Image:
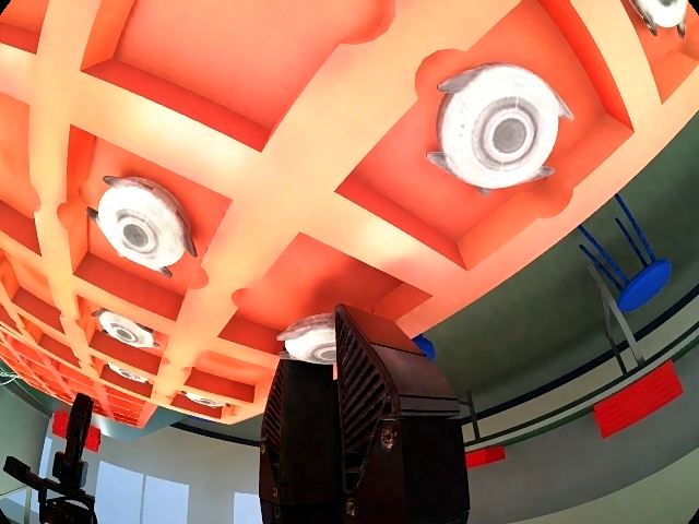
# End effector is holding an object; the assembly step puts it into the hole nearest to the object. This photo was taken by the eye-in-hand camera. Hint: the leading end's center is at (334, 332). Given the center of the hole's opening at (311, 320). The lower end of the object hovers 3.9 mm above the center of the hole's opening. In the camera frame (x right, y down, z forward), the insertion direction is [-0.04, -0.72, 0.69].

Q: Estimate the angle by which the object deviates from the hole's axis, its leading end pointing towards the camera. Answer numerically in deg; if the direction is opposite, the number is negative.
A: 6.0
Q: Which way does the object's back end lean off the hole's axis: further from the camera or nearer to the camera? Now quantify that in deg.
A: Further, 6.0°
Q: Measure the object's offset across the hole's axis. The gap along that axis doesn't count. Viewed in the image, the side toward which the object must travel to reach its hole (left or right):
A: Left
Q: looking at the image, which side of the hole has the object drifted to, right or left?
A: right
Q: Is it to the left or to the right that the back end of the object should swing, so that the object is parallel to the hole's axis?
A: Left
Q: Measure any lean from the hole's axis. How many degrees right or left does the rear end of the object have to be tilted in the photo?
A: 1.9° left.
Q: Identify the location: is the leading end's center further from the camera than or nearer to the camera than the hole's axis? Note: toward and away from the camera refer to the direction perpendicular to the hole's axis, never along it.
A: Further
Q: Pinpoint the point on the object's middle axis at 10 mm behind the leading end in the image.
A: (335, 353)
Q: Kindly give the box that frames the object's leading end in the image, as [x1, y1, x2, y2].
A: [285, 309, 381, 349]
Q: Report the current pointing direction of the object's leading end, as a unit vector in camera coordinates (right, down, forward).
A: [-0.07, -0.79, 0.60]
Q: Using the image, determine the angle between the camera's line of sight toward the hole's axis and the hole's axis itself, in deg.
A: 57.9°
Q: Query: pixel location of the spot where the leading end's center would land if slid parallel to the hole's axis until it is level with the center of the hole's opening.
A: (333, 324)
